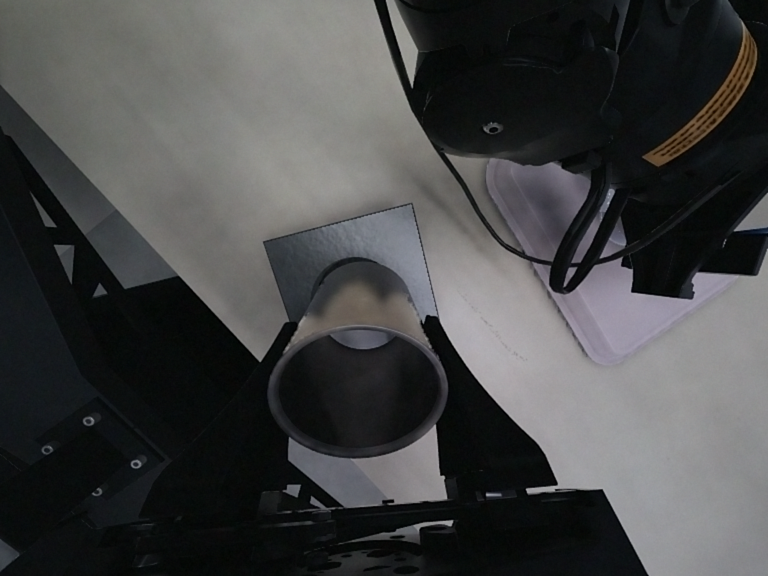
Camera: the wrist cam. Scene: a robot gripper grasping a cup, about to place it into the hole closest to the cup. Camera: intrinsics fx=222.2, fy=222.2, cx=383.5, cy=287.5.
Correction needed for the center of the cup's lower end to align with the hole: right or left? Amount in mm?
Left, 6 mm

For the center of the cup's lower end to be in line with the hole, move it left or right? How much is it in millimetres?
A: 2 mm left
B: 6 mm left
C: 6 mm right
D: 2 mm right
B

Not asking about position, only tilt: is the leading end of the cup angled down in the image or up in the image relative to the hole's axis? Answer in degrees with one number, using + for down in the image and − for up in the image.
-15

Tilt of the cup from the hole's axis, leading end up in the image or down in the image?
Up

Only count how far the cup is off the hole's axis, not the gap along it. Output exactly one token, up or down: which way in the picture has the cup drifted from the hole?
down

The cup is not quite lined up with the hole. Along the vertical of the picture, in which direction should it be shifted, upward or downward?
Upward

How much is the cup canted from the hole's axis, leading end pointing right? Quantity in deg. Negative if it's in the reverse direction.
0

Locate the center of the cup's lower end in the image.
(364, 308)

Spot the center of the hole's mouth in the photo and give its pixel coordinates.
(356, 302)

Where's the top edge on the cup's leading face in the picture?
(363, 261)

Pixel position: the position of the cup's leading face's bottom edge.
(364, 347)

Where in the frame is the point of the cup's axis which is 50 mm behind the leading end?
(362, 352)

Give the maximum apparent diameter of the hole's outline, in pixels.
90 px

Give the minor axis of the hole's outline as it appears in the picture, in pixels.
88 px

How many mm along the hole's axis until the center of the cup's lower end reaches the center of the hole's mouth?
Unclear when looking along the axis: about 4 to 22 mm. A look from the side would help.

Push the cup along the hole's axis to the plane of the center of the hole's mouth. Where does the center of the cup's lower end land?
(364, 304)

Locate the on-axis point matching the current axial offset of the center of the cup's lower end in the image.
(355, 306)
